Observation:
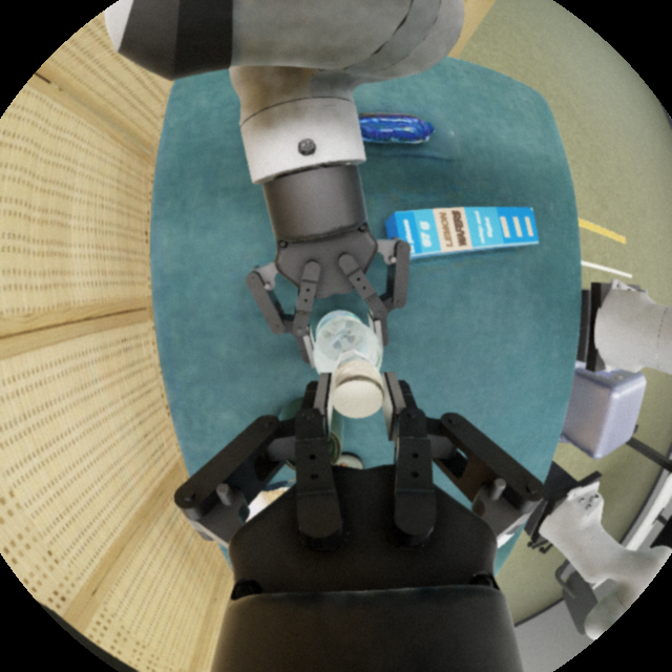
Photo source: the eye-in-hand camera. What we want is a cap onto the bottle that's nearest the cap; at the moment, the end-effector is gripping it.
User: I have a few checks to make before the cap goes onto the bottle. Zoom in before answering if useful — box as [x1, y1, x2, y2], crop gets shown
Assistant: [310, 320, 420, 430]
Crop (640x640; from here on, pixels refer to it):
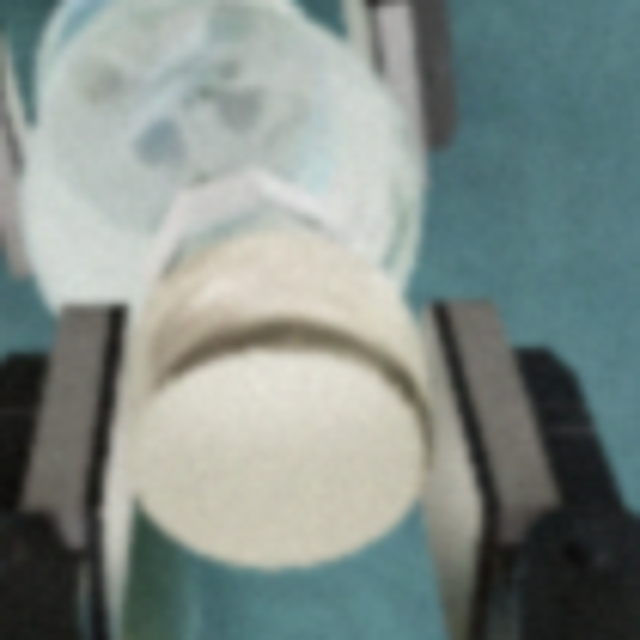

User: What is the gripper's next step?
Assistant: Swing the cap's back end 10° to the right and 16° nearer to the camera, pivoting on its leading end. Then slide it straight on.
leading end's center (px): (273, 348)
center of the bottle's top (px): (259, 304)
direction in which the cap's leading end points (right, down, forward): [0.03, -0.48, 0.88]
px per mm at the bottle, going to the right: 8.7
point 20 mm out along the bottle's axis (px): (280, 363)
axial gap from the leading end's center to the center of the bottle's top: 14.8 mm
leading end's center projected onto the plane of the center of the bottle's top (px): (258, 306)
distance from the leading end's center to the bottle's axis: 0.2 mm
